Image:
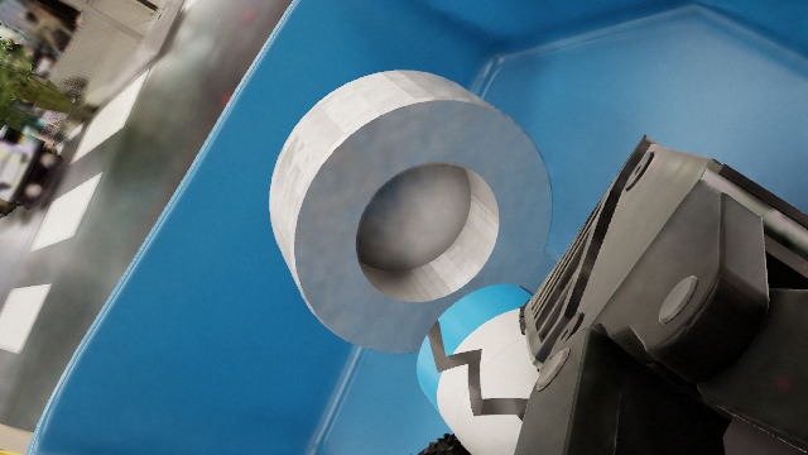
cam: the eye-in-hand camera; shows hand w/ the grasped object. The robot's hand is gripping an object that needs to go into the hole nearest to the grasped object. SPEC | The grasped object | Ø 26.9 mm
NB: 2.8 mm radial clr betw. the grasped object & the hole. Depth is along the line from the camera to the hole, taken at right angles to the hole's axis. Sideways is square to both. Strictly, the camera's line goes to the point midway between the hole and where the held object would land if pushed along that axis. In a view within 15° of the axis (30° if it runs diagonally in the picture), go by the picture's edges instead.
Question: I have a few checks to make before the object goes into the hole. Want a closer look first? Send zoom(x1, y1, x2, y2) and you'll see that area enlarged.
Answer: zoom(290, 95, 650, 455)
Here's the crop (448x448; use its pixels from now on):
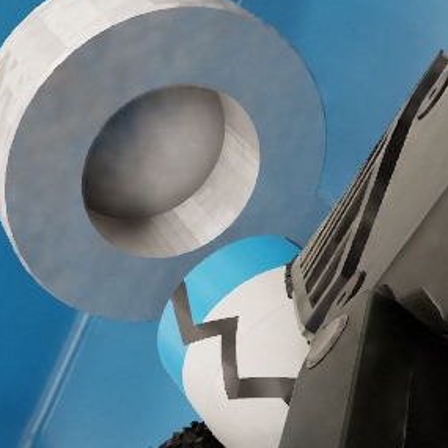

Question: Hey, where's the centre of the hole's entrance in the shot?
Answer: (173, 173)

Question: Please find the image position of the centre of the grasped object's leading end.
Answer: (238, 312)

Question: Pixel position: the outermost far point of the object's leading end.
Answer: (275, 355)

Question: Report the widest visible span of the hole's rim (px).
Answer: 190 px

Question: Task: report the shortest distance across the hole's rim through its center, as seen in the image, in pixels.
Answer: 160 px

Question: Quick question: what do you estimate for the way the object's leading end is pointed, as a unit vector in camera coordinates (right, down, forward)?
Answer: [-0.43, -0.47, 0.77]

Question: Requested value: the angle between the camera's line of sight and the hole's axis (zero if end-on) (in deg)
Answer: 33°

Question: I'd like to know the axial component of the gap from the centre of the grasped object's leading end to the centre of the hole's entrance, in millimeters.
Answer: 30.6 mm

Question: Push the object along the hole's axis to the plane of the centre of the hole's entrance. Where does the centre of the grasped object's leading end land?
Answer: (165, 220)

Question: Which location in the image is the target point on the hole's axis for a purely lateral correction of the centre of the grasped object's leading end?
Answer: (248, 259)

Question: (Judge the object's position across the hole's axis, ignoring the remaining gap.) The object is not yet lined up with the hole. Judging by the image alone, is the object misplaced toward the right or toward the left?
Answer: Toward the left

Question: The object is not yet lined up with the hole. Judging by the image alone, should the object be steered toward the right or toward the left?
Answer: Toward the right

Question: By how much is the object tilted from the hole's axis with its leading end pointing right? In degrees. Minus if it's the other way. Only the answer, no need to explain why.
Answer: -2

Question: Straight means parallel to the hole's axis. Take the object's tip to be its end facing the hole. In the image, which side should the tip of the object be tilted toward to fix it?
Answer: Right

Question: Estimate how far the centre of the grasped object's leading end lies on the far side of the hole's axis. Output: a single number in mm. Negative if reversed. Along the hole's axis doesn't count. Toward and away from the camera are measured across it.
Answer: 6.4

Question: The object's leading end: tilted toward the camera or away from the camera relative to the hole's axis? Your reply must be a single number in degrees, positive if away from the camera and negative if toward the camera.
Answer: -9
